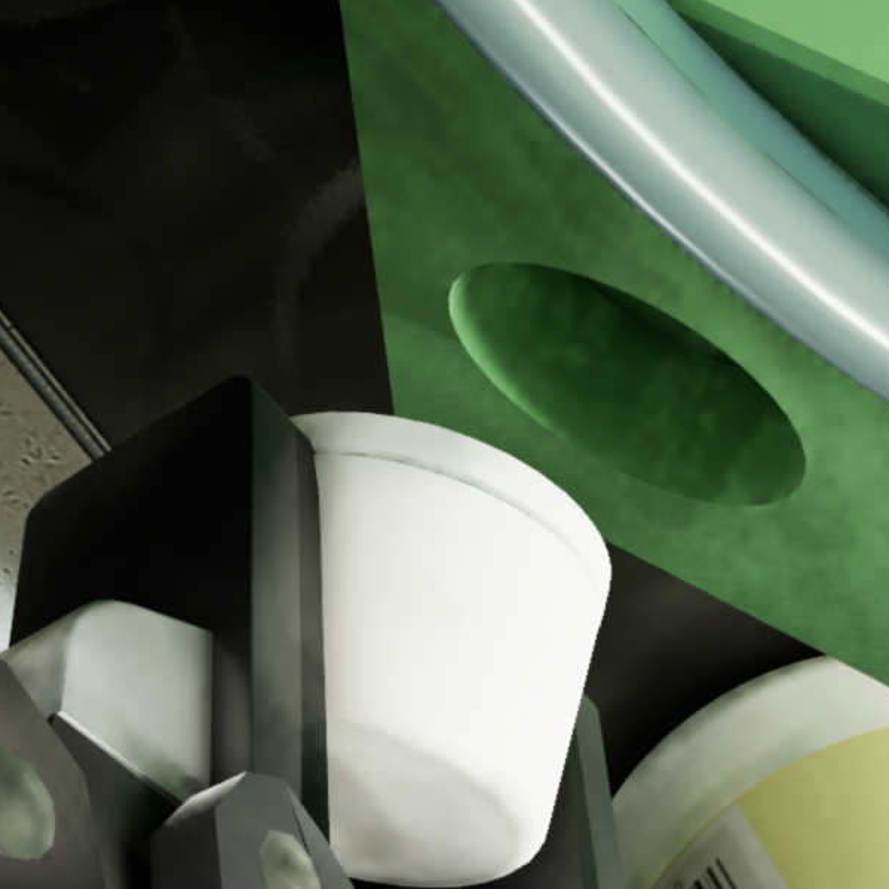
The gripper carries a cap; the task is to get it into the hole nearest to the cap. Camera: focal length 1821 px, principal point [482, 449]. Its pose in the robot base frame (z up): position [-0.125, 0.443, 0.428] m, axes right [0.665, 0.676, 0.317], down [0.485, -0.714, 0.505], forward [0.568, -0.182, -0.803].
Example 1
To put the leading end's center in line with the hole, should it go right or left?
right
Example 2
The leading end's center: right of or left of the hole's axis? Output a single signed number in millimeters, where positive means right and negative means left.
-8.4
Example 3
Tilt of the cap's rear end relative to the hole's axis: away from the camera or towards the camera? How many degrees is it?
14° towards
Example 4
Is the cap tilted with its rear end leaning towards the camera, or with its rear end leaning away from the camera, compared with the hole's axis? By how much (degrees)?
14° towards
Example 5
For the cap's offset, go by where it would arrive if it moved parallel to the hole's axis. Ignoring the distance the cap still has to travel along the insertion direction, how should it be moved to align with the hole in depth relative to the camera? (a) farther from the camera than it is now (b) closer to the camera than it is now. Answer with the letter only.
a
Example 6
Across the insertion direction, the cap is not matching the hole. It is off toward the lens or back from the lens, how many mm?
Toward the lens, 2.9 mm.
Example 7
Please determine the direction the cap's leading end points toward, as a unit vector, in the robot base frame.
[0.09, 0.65, -0.75]
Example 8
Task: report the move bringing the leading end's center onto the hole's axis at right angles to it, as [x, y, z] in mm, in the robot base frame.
[8.4, 0.4, 2.7]
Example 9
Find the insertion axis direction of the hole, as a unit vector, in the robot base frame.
[0.12, 0.85, -0.52]
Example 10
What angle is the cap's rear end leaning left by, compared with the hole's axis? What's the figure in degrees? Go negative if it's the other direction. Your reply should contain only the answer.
-12
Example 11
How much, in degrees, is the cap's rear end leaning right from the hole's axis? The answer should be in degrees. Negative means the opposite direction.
12
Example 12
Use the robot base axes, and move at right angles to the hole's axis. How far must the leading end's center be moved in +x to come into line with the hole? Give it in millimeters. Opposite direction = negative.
8.4
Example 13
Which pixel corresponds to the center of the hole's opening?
[621, 390]
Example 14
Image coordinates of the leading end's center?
[413, 532]
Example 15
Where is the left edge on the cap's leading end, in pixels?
[217, 458]
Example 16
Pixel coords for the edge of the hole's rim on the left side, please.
[446, 286]
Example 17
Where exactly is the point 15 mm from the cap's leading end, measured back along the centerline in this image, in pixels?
[355, 705]
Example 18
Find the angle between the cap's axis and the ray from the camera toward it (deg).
61
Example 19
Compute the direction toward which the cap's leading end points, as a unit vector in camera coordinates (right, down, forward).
[0.26, -0.80, 0.54]
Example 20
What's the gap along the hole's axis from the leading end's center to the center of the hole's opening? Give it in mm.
20.1 mm
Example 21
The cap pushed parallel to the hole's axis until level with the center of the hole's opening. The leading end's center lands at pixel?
[539, 325]
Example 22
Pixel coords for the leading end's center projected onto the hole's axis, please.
[501, 597]
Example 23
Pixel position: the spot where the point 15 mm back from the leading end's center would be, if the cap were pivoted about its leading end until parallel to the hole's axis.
[311, 700]
